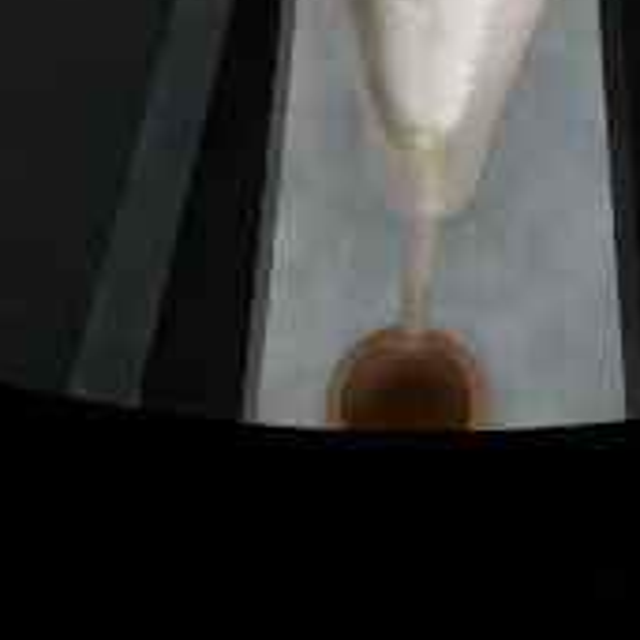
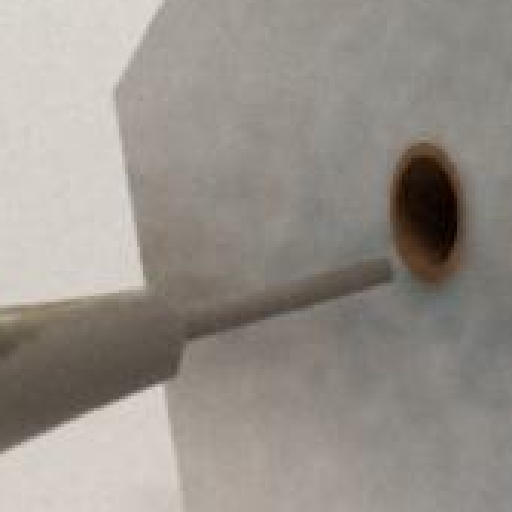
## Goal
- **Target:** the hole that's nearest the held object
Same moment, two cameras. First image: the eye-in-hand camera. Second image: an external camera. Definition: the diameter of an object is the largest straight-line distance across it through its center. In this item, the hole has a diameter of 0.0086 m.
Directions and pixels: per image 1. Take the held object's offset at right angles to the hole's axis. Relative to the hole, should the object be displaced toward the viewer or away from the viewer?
Toward the viewer
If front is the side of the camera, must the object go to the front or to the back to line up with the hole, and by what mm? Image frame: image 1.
To the front, 5 mm.
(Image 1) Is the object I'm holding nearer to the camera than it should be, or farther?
It's farther than it should be.
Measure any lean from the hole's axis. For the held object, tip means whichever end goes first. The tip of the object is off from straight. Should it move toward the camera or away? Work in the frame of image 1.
away
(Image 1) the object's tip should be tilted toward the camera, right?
no
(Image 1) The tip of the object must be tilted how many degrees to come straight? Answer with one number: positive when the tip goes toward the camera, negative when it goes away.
-10.9°
